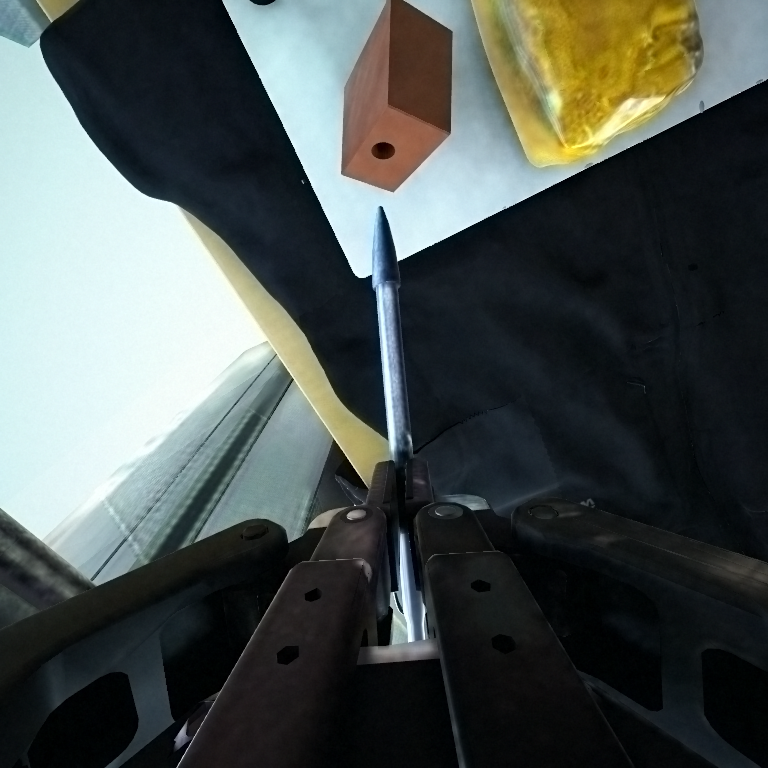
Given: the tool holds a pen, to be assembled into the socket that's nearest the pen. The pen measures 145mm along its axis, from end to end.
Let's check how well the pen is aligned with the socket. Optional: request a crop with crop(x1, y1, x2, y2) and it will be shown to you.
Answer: crop(270, 90, 520, 340)
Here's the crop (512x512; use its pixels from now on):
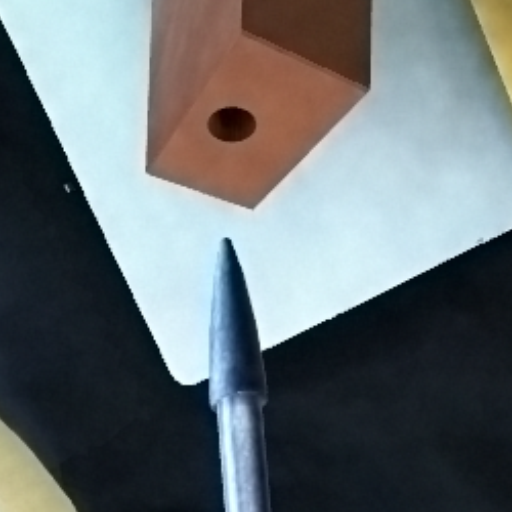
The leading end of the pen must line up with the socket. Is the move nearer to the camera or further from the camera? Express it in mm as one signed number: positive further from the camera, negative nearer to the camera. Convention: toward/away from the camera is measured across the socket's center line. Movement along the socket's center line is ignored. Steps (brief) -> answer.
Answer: Leading end at x=225, y=241, socket at x=231, y=125
Gap along the axis ≈ 25.0 mm
Pushed straight in, it lands at x=229, y=103
Its miss has a component of 21.9 px nearer to the camera
Scale that way ≈ 3.98 px/mm
Offset = 21.9 / 3.98 = 5.5 mm
Answer: 5.5
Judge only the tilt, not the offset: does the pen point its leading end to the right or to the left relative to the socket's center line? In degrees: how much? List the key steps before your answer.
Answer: Leading end at x=225, y=241
30 mm back along its center line: x=239, y=406
If it were straight, that would be at x=220, y=411
The difference has a component of 18.8 px to the right
At about 5.92 px/mm, that's 18.8 / 5.92 = 3.2 mm
Its rear end leans asin(3.2 / 30) = 6° that way, so its leading end points to the left
Answer: Left, 6°
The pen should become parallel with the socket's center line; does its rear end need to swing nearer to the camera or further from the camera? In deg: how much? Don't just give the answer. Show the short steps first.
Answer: If it were straight, the pen would be seen about 61° from end-on
It's seen about 57° from end-on
Its rear end leans 61 - 57 = 4° nearer to the camera, so its leading end points further from the camera
Answer: Further, 4°
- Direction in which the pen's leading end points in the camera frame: [-0.08, -0.99, 0.14]
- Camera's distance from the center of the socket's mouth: 16.2 cm
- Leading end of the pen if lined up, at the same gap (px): x=227, y=257
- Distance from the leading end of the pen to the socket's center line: 5.5 mm
